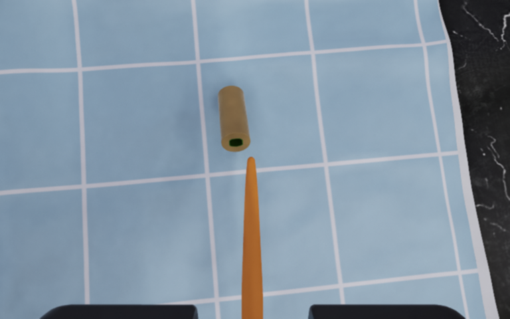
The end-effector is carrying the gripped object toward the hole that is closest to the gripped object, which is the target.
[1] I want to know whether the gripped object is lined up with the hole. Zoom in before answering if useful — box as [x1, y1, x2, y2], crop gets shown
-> [200, 120, 300, 220]
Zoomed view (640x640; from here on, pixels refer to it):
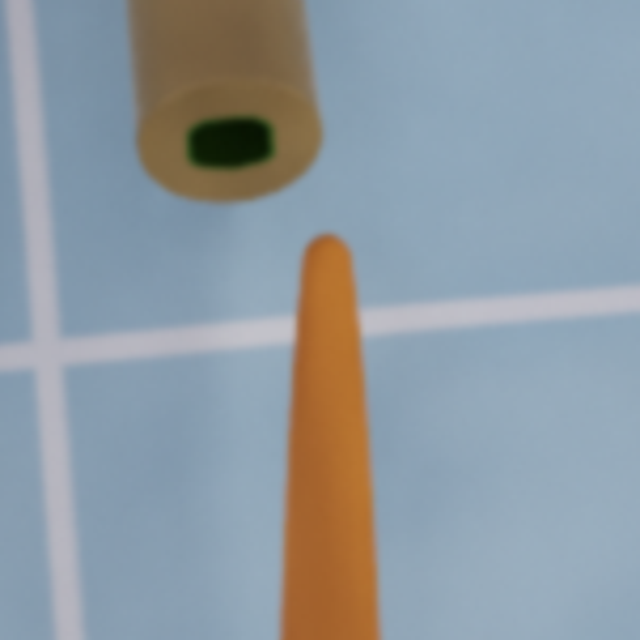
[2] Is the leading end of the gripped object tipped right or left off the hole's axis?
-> right
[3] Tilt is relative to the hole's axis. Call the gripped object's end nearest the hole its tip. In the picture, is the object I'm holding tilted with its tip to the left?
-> No
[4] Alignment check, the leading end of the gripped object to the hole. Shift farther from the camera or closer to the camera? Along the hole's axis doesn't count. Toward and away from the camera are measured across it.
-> closer
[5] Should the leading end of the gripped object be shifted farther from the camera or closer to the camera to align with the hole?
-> closer
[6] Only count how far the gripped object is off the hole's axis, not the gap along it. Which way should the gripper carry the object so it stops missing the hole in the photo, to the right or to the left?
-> It should carry it to the left.
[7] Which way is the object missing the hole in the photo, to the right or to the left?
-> It's missing it to the right.
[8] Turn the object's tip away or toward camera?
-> away
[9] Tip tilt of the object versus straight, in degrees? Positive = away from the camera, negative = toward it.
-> -3°
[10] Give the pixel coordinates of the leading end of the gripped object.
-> x=327, y=237
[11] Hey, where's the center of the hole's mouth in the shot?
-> x=230, y=144
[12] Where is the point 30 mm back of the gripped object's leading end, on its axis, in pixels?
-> x=329, y=551
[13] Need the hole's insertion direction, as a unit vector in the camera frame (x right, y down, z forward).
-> [-0.11, -0.78, 0.61]
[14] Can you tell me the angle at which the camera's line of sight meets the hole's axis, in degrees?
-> 50 degrees
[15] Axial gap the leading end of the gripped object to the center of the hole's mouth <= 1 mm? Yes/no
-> no
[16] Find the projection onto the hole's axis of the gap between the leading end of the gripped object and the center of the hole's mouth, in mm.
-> 6.6 mm
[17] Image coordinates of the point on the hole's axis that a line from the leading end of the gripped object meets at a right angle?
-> x=237, y=204
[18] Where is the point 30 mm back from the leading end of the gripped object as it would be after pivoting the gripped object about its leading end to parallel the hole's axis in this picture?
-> x=367, y=537
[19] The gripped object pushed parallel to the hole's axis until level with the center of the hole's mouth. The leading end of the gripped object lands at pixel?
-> x=319, y=178
